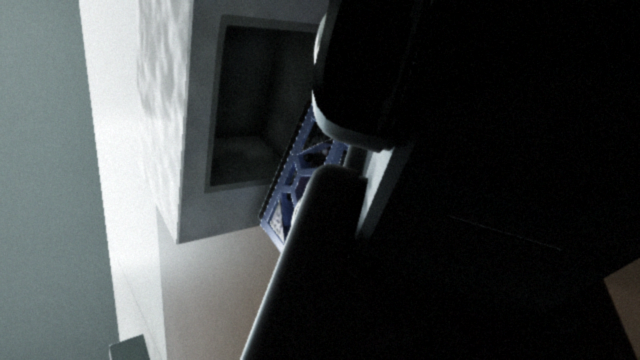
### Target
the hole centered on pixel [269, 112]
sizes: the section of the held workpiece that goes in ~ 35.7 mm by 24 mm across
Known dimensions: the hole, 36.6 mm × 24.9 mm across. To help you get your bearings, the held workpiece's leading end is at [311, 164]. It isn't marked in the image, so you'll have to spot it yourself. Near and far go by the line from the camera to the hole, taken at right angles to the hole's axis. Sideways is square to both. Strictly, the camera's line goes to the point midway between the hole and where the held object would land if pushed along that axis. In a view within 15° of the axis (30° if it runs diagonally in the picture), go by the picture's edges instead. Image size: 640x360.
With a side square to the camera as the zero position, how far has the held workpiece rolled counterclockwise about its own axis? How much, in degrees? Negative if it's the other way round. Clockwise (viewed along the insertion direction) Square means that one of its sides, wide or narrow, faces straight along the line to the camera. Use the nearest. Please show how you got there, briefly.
Across its leading end, its midline runs from [287, 216] to [339, 104]
Square to the camera, that would run from [268, 212] to [356, 116]
So it's rolled about 26° counterclockwise
So: 26
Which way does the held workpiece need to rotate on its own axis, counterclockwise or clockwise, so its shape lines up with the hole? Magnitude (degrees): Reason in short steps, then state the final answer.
Across its leading end, its midline runs from [287, 216] to [339, 104]
Matched to the hole, that would run from [298, 215] to [328, 103]
So it's rolled about 13° clockwise
So: counterclockwise, 13 degrees
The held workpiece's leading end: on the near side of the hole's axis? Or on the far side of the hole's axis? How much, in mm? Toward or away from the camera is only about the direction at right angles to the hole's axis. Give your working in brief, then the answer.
Leading end at [311, 164], hole at [269, 112]
Gap along the axis ≈ 1.0 mm
Pushed straight in, it lands at [309, 162]
Its miss has a component of 62.9 px to the far side
Scale that way ≈ 2.95 px/mm
Offset = 62.9 / 2.95 = 21.3 mm
So: far side, 21.3 mm
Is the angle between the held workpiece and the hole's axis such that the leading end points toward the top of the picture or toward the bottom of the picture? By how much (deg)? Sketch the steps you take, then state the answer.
Leading end at [311, 164]
10 mm back along its center line: [333, 184]
If it were straight, that would be at [333, 184]
The difference has a component of 0.0 px toward the top of the picture
At about 3.96 px/mm, that's 0.0 / 3.96 = 0.0 mm
Its tail end leans asin(0.0 / 10) = 0° that way
So: 0 degrees
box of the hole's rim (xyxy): [208, 19, 332, 187]
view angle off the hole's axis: 38 degrees
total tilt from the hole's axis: 0 degrees
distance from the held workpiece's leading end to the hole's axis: 21.5 mm
